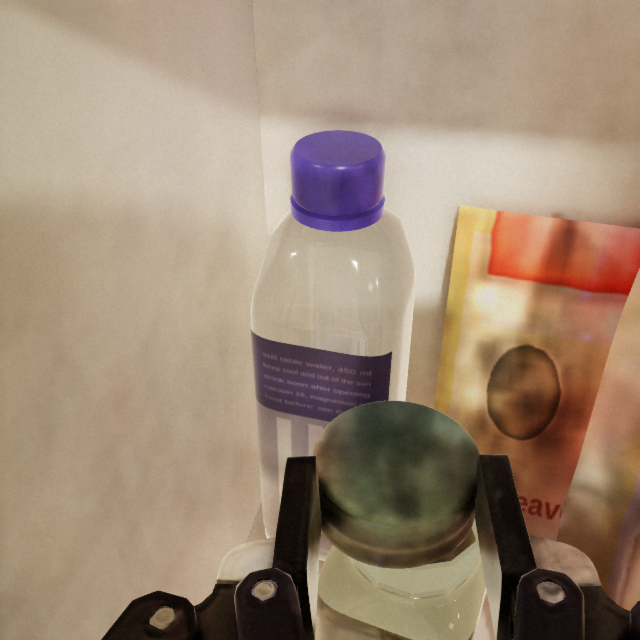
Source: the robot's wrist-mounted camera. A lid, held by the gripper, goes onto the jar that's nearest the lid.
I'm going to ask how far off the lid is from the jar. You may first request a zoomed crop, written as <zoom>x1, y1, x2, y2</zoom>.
<zoom>250, 300, 590, 640</zoom>
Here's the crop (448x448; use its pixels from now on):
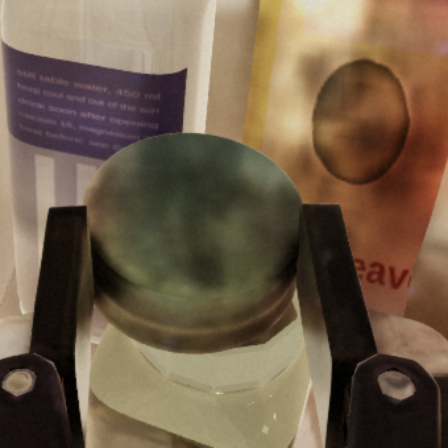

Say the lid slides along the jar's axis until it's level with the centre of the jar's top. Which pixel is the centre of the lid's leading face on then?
(186, 280)

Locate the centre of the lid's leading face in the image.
(188, 259)

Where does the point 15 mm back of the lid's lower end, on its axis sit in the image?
(191, 208)

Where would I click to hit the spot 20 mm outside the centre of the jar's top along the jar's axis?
(225, 209)

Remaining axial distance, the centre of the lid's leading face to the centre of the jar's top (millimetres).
7 mm

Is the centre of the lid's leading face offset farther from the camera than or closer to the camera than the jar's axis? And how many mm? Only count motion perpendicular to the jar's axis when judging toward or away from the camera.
Closer, 2 mm

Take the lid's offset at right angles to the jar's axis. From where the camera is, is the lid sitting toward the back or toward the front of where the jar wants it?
front

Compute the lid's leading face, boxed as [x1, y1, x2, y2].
[81, 181, 297, 354]
